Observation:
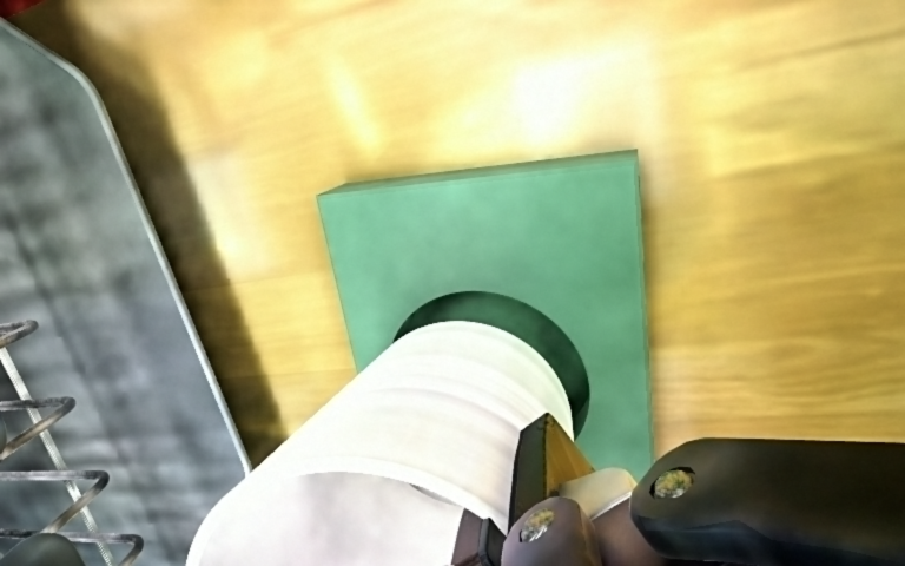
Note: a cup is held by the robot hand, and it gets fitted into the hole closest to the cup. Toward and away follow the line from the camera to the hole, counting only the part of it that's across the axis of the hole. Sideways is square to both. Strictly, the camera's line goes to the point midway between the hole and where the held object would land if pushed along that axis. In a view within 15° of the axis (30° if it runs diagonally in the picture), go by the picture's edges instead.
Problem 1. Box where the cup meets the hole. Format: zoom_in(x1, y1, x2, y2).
zoom_in(230, 156, 640, 566)
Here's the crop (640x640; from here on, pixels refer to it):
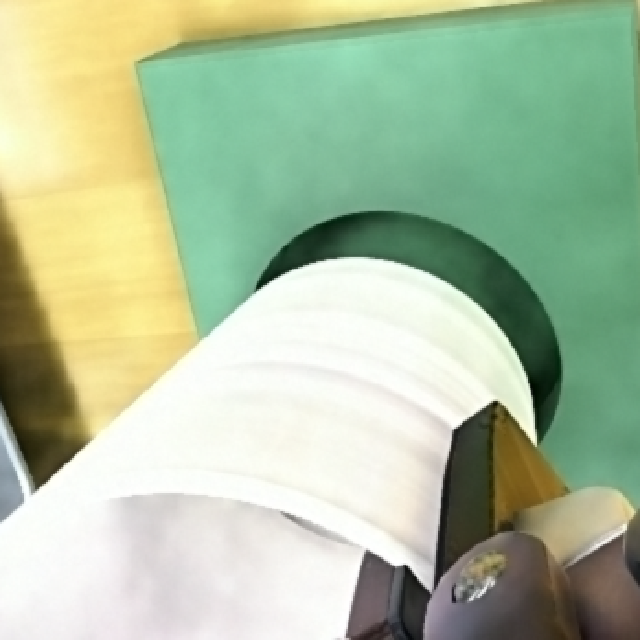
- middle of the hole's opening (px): (396, 360)
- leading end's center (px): (367, 410)
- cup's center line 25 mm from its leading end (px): (340, 480)
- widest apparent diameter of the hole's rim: 325 px
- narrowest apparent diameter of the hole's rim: 269 px
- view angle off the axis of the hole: 34°
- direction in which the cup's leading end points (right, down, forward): [0.21, -0.25, 0.95]
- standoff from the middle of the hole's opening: 15.7 mm
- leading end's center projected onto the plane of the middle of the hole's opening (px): (387, 369)
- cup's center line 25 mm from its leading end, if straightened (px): (327, 491)
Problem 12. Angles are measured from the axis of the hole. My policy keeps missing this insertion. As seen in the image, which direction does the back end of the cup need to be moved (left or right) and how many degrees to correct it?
Left, 2 degrees
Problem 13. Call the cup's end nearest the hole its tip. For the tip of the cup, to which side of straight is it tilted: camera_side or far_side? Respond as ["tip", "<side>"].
["tip", "far_side"]
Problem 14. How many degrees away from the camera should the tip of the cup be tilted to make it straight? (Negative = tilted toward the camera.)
-7°
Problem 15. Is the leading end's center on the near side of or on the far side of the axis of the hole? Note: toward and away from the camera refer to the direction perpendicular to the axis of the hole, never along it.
far side
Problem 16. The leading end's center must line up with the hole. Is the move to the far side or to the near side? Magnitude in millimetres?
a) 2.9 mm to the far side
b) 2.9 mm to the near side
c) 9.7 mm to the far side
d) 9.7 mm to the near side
b
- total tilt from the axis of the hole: 8°
